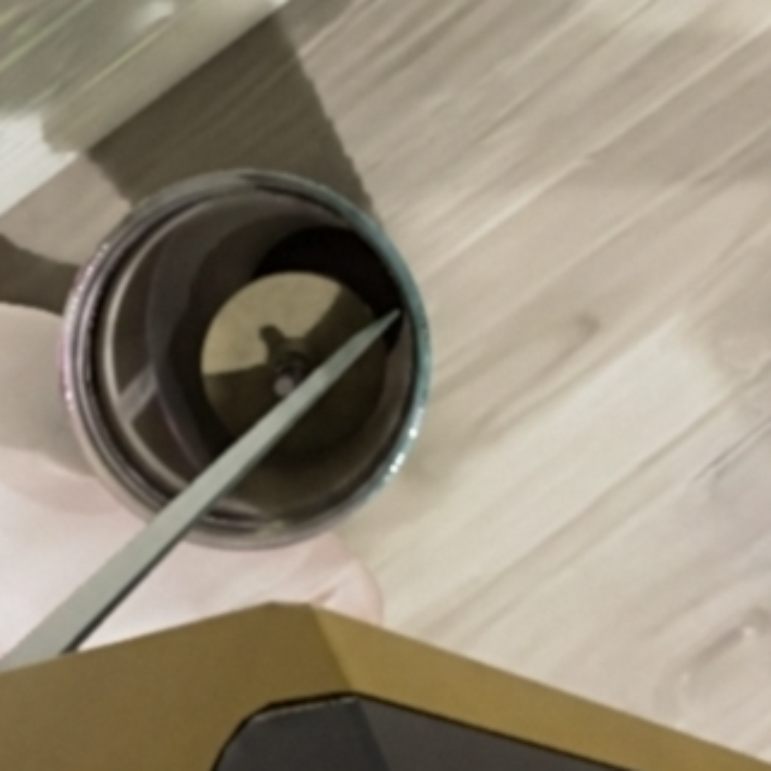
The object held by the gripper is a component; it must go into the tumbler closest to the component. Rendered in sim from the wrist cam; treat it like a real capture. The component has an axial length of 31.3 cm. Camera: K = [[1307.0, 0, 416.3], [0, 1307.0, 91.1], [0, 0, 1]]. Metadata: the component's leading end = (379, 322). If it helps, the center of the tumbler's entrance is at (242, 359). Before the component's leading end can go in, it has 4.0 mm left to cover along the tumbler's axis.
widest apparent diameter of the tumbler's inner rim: 362 px
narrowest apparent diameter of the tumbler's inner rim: 351 px
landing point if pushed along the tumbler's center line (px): (381, 320)
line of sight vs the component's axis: 8°
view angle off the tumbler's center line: 13°
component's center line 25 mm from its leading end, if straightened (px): (369, 332)
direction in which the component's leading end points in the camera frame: [0.07, 0.08, 0.99]
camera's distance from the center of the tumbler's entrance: 33.1 cm
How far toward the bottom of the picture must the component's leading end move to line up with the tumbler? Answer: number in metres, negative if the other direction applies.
0.0095
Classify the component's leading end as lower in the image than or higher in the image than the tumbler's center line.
higher
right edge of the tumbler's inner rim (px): (421, 360)
